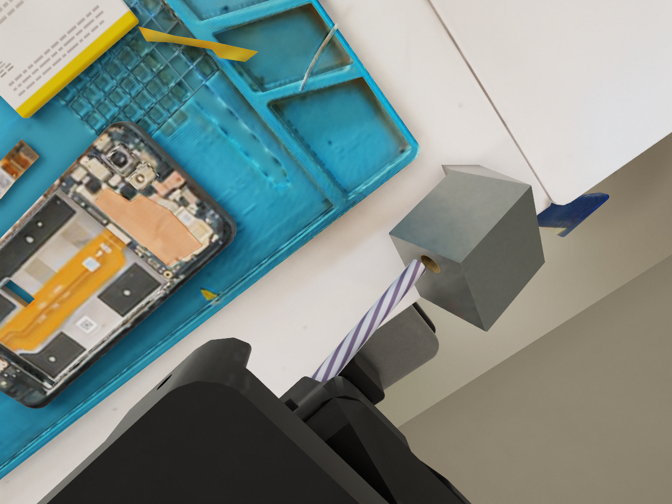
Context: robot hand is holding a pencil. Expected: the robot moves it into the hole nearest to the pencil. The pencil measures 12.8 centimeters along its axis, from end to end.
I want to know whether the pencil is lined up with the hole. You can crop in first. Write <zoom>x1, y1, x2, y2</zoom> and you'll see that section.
<zoom>360, 220, 460, 320</zoom>
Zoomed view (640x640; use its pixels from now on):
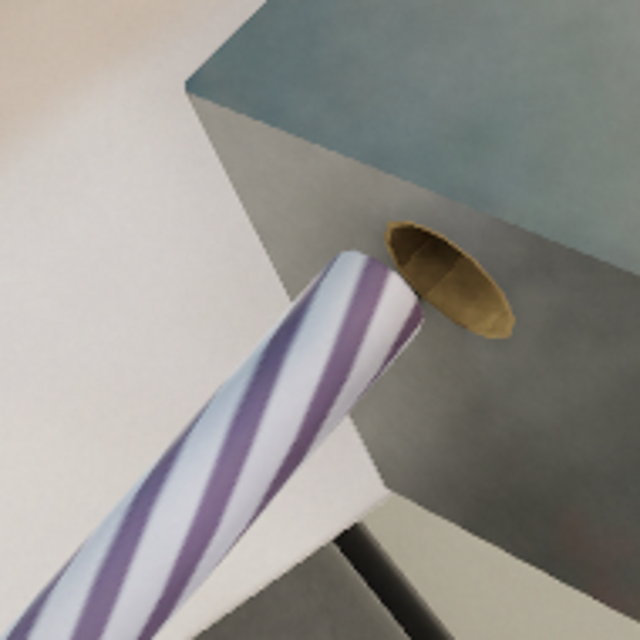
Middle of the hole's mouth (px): (448, 279)
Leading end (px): (381, 287)
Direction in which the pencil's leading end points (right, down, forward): [0.66, -0.68, 0.31]
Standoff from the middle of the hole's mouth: 2 mm
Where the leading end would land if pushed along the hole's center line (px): (402, 265)

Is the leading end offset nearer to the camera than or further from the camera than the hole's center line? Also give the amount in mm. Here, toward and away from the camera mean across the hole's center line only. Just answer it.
3 mm further

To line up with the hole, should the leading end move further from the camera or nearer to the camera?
Nearer

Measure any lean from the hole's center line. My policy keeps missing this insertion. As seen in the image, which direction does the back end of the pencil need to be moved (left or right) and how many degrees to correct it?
Left, 2 degrees

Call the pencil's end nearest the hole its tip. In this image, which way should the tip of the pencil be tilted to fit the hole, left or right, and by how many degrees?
Right, 2 degrees

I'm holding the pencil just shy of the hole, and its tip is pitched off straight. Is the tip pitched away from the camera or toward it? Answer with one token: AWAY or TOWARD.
AWAY

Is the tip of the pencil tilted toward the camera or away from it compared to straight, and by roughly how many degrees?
Away from the camera, 3°
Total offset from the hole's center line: 4 mm
